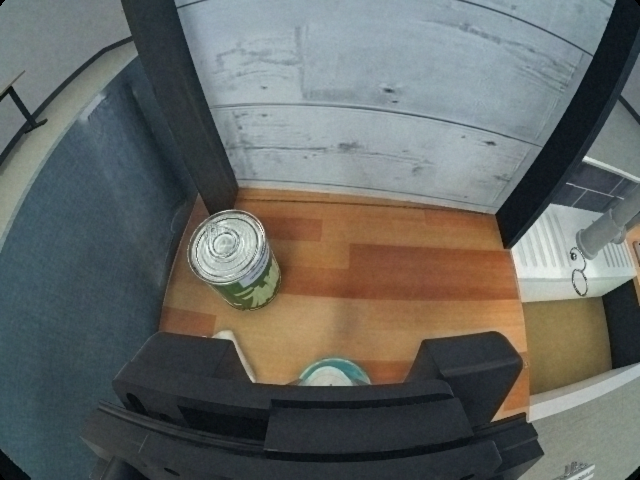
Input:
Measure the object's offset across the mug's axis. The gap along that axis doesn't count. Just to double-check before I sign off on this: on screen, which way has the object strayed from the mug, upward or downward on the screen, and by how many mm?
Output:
Upward, 8.3 mm

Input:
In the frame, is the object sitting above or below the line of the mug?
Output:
Above

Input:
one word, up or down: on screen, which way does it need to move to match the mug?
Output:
down

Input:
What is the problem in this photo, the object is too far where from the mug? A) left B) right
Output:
A

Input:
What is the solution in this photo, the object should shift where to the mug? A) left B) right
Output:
B

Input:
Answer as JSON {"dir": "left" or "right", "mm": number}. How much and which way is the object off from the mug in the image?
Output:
{"dir": "left", "mm": 4.3}
